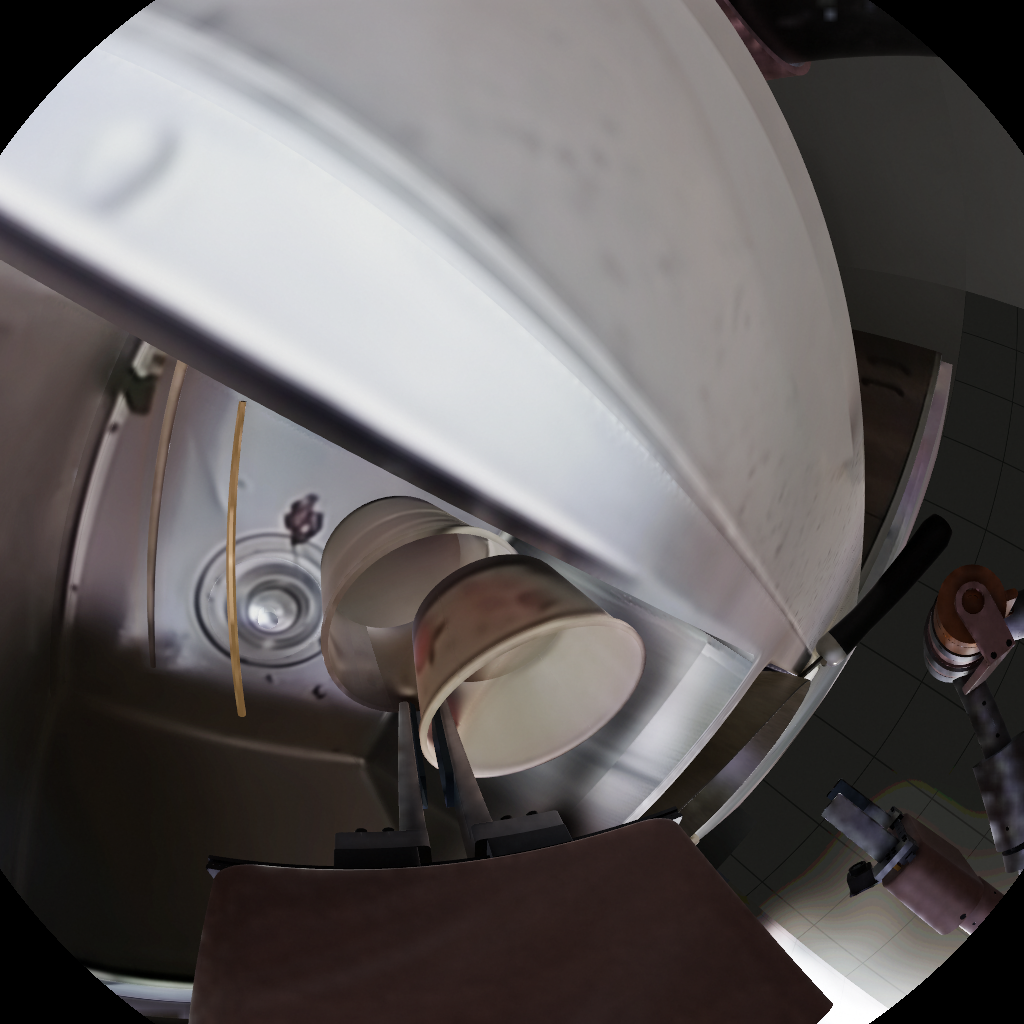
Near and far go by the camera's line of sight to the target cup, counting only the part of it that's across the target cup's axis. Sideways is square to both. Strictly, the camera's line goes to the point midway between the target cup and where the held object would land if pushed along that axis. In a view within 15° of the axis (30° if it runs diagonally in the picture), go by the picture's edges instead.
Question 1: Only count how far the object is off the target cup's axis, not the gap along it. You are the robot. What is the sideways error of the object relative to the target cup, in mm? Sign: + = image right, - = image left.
+28.7 mm

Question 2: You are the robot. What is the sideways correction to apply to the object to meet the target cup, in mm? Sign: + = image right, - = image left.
-28.7 mm

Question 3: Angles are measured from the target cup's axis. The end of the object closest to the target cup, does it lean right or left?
It leans right.
